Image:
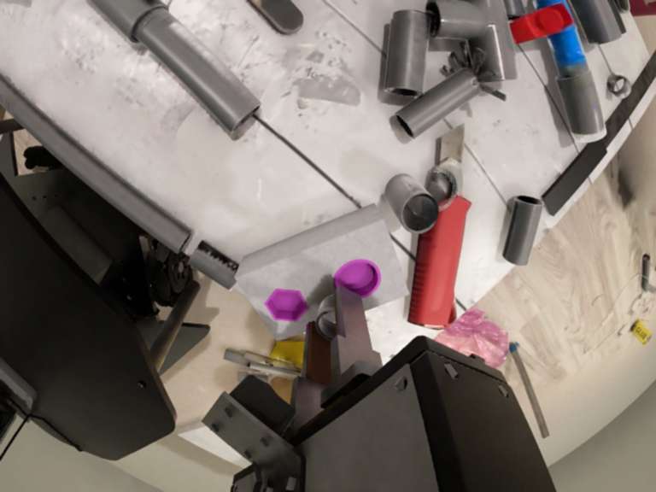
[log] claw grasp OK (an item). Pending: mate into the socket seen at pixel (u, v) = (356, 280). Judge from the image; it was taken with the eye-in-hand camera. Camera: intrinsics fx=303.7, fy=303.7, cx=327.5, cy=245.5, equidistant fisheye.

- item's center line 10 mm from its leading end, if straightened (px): (340, 319)
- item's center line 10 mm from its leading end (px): (336, 318)
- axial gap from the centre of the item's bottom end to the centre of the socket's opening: 0.015 m
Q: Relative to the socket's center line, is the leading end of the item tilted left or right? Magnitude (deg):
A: right, 11 deg
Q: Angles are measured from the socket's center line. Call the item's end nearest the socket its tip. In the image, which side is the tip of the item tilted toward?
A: Right
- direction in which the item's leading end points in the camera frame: [0.16, -0.37, 0.91]
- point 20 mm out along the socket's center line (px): (361, 296)
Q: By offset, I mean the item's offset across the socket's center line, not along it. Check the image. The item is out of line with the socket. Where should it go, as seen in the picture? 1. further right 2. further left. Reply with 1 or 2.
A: 1
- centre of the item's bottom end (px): (339, 310)
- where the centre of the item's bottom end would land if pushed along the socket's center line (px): (337, 297)
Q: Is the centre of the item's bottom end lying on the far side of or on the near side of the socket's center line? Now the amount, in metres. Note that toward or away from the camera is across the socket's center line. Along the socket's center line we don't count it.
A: far side, 0.011 m
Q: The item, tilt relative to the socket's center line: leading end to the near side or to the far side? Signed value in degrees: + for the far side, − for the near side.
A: 6
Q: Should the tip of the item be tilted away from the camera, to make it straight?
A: No
